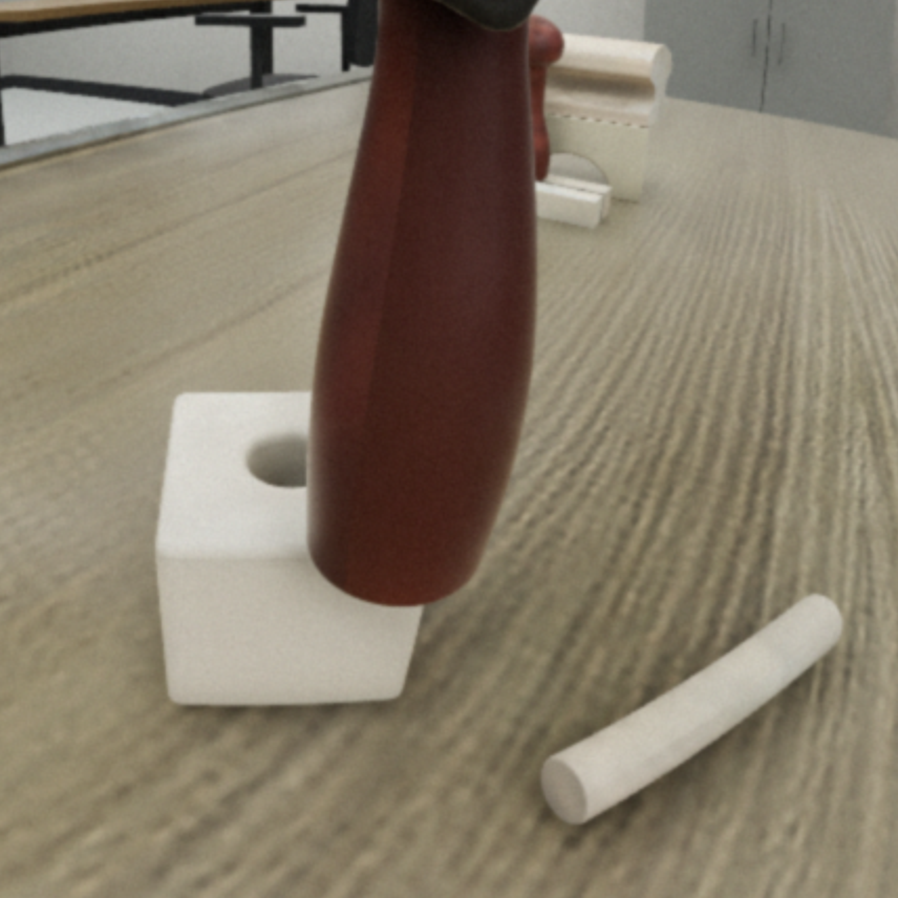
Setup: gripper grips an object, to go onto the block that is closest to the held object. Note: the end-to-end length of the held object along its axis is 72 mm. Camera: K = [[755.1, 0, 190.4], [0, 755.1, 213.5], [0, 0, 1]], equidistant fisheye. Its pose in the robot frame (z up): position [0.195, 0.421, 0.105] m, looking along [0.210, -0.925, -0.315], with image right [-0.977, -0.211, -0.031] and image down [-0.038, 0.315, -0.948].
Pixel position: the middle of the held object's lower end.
[394, 546]
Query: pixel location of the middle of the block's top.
[292, 456]
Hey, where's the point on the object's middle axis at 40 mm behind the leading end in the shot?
[449, 136]
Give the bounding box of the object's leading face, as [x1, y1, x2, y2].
[305, 491, 481, 612]
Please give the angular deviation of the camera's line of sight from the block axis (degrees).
53°
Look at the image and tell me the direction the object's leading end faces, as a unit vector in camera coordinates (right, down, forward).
[0.01, 0.95, 0.32]
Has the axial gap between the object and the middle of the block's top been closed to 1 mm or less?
yes
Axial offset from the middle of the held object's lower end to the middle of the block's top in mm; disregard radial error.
0.3 mm
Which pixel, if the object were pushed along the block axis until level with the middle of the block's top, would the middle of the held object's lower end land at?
[393, 548]
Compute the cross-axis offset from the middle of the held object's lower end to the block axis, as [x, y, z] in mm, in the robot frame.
[11.4, -14.2, 0.0]
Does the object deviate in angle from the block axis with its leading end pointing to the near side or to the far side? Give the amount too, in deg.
0°
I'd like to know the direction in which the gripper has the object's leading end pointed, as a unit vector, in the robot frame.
[0.02, 0.00, -1.00]
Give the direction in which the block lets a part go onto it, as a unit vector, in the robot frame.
[0.00, 0.00, -1.00]
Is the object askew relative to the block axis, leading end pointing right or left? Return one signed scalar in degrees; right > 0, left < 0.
-1
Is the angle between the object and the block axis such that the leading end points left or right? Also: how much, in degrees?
left, 1°
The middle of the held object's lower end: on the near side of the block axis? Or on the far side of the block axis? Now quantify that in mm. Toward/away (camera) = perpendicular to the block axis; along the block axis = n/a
near side, 14.1 mm
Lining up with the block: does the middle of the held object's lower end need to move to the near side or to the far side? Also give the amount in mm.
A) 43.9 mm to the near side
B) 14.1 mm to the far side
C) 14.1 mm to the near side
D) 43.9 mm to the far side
B
